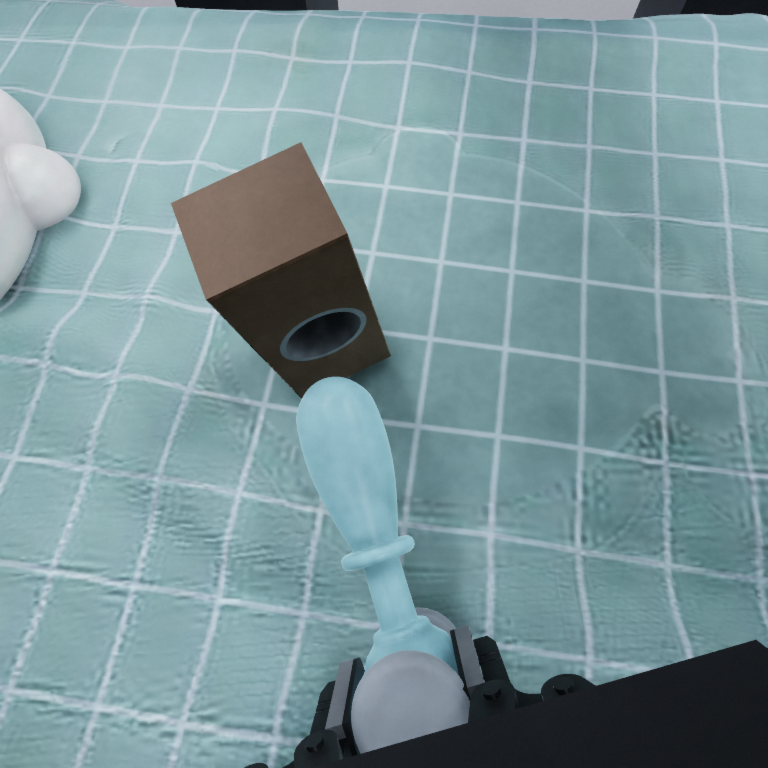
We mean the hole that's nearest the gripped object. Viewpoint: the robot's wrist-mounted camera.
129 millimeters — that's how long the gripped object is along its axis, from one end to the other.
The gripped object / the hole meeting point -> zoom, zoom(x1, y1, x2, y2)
zoom(170, 280, 630, 740)
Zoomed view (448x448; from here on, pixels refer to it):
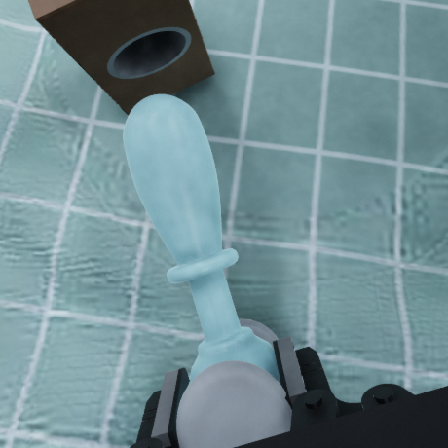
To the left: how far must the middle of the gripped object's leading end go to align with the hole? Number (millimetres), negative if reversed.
-6.4
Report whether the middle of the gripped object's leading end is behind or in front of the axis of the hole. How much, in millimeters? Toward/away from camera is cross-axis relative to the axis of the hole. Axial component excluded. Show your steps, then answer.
Leading end at (151,96), hole at (150,54)
Gap along the axis ≈ 22.5 mm
Pushed straight in, it lands at (131,50)
Its miss has a component of 11.1 px toward the viewer
Scale that way ≈ 1.15 px/mm
Offset = 11.1 / 1.15 = 9.7 mm
=> 9.7 mm in front
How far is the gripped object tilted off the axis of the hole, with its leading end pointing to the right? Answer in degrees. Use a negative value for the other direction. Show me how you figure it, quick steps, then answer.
Leading end at (151,96)
50 mm back along its center line: (188,221)
If it were straight, that would be at (202,213)
The difference has a component of 15.9 px to the left
At about 2.75 px/mm, that's 15.9 / 2.75 = 5.8 mm
Its rear end leans asin(5.8 / 50) = 7° that way, so its leading end points to the right
=> 7
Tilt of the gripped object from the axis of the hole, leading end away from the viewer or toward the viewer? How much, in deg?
8° toward
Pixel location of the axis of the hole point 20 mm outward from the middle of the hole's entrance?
(167,93)
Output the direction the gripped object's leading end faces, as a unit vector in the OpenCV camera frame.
[-0.30, -0.93, 0.22]
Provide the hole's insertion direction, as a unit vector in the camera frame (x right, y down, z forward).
[-0.40, -0.85, 0.35]
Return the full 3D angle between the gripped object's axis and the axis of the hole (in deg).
11
